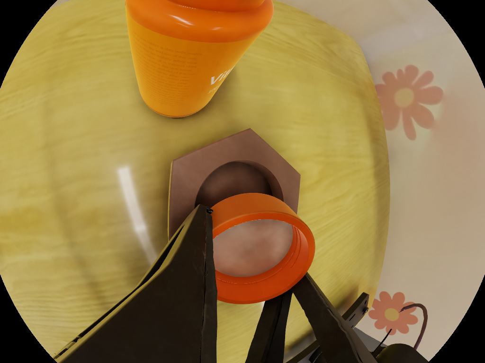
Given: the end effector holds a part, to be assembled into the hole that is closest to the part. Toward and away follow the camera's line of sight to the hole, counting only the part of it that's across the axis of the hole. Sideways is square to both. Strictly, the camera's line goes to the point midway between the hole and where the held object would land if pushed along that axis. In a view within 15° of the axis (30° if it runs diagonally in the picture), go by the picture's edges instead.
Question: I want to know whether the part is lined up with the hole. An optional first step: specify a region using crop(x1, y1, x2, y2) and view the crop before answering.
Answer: crop(100, 100, 360, 360)
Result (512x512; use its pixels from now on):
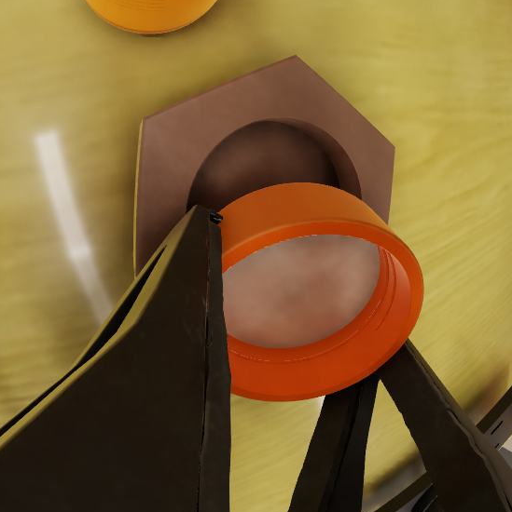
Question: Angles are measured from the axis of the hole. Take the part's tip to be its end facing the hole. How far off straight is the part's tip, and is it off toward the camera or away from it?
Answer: 3.8°, away from the camera
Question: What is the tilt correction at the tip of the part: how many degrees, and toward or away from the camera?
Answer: 3.8° toward the camera
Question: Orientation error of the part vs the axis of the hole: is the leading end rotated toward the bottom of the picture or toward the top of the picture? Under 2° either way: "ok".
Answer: up
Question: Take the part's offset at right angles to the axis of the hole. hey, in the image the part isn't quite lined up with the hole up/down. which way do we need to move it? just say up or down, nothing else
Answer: up
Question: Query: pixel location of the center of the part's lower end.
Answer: (291, 278)
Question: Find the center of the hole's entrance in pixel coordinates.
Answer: (283, 215)
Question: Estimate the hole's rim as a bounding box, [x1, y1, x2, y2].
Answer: [186, 118, 361, 305]
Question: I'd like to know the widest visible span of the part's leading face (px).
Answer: 205
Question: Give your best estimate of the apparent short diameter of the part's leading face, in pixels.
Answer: 164
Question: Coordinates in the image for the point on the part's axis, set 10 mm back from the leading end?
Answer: (300, 304)
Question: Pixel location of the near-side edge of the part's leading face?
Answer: (202, 225)
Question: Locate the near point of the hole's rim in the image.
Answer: (202, 162)
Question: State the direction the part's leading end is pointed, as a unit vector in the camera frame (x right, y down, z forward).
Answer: [-0.16, -0.29, 0.94]
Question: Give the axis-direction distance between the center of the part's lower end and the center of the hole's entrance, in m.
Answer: 0.0105
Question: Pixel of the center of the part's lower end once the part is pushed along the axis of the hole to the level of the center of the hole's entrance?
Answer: (273, 264)
